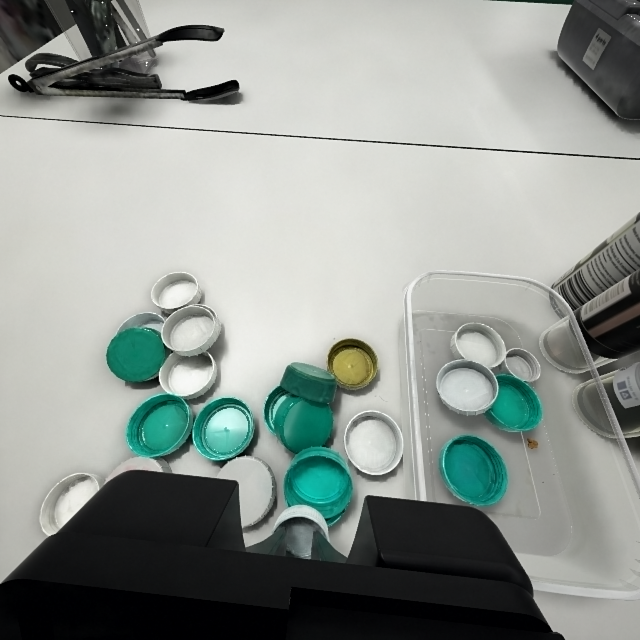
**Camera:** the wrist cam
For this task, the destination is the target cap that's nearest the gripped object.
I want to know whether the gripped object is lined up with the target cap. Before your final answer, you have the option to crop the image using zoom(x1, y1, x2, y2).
zoom(220, 420, 400, 600)
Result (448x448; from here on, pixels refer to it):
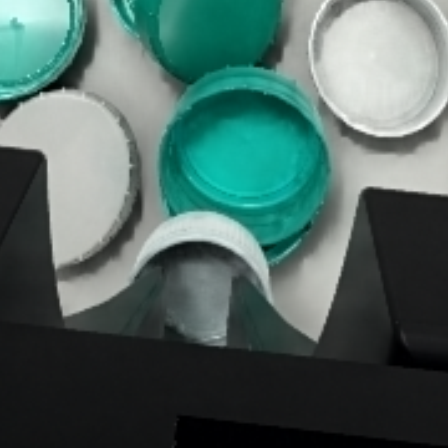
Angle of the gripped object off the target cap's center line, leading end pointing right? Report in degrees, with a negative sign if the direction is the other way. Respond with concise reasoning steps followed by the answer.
Leading end at (202,273)
10 mm back along its center line: (197,313)
If it were straight, that would be at (196,320)
The difference has a component of 0.2 px right
At about 5.47 px/mm, that's 0.2 / 5.47 = 0.0 mm
Its tail end leans asin(0.0 / 10) = 0° that way
=> 0
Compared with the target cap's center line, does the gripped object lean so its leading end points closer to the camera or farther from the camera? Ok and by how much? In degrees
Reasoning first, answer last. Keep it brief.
If it were straight, the gripped object would be seen about 44° from end-on
It's seen about 36° from end-on
Its tail end leans 44 - 36 = 8° closer to the camera, so its leading end points farther from the camera
=> farther, 8°
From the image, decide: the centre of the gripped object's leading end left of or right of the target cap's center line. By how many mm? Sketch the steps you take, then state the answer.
Leading end at (202,273), target cap at (243,168)
Gap along the axis ≈ 27.3 mm
Pushed straight in, it lands at (217,174)
Its miss has a component of 25.3 px left
Scale that way ≈ 4.25 px/mm
Offset = 25.3 / 4.25 = 6.0 mm
=> left, 6.0 mm
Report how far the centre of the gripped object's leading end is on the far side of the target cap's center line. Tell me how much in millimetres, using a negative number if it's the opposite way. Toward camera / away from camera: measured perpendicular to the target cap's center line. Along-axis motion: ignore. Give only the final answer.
2.4
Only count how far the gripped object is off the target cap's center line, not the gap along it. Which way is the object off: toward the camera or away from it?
Away from the camera, 2.4 mm.
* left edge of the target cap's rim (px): (160,156)
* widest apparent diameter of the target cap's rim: 165 px
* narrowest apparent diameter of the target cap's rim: 151 px
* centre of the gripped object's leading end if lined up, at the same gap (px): (234,267)
